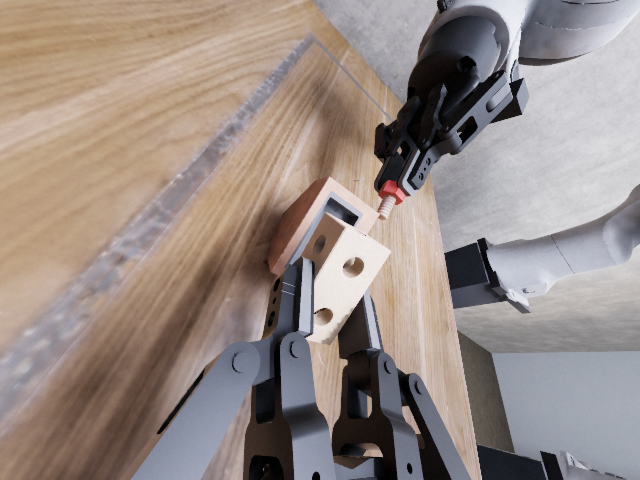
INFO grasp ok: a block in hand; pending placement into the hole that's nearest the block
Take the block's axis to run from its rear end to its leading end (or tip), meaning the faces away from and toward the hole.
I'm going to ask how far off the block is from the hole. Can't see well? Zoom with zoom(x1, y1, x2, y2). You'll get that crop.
zoom(200, 140, 400, 340)
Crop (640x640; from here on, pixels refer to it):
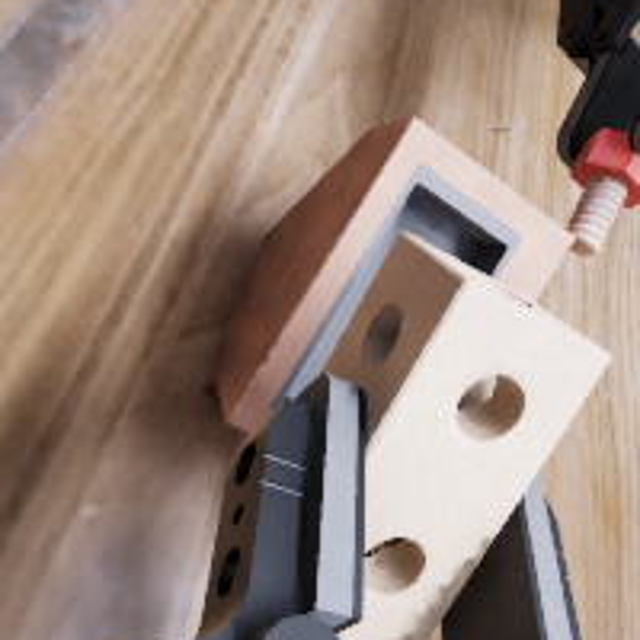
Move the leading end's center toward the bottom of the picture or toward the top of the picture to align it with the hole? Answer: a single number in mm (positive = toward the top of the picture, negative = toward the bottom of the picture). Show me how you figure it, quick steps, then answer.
Leading end at (384, 402), hole at (400, 320)
Gap along the axis ≈ 40.8 mm
Pushed straight in, it lands at (336, 354)
Its miss has a component of 29.7 px toward the bottom of the picture
Scale that way ≈ 3.89 px/mm
Offset = 29.7 / 3.89 = 7.6 mm
=> 7.6
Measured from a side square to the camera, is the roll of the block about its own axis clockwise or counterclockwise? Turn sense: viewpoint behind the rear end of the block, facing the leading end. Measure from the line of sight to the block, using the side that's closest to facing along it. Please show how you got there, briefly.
Across its leading end, its midline runs from (309, 529) to (465, 263)
Square to the camera, that would run from (247, 489) to (516, 317)
So it's rolled about 31° counterclockwise
=> Counterclockwise
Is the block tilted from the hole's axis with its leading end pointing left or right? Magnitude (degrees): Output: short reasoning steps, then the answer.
Leading end at (384, 402)
20 mm back along its center line: (419, 457)
If it were straight, that would be at (419, 437)
The difference has a component of 0.5 px right
At about 5.7 px/mm, that's 0.5 / 5.7 = 0.1 mm
Its rear end leans asin(0.1 / 20) = 0° that way
=> 0°
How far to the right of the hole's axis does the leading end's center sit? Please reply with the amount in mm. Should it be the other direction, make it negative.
-16.7
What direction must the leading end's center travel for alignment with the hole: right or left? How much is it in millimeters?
16.7 mm right
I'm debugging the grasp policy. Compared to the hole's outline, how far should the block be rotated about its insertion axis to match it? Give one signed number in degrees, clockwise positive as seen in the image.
5°
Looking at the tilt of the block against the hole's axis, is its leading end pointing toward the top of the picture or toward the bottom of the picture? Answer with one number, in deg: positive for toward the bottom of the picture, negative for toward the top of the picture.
-10
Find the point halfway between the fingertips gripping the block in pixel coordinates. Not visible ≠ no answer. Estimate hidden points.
(403, 472)
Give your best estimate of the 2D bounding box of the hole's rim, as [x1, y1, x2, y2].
[284, 181, 509, 450]
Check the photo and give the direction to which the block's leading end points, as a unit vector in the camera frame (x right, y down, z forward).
[-0.29, -0.35, 0.89]
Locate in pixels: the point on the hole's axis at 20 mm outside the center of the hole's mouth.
(428, 336)
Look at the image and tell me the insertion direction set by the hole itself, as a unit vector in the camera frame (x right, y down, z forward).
[-0.29, -0.18, 0.94]
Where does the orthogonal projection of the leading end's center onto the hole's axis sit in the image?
(464, 357)
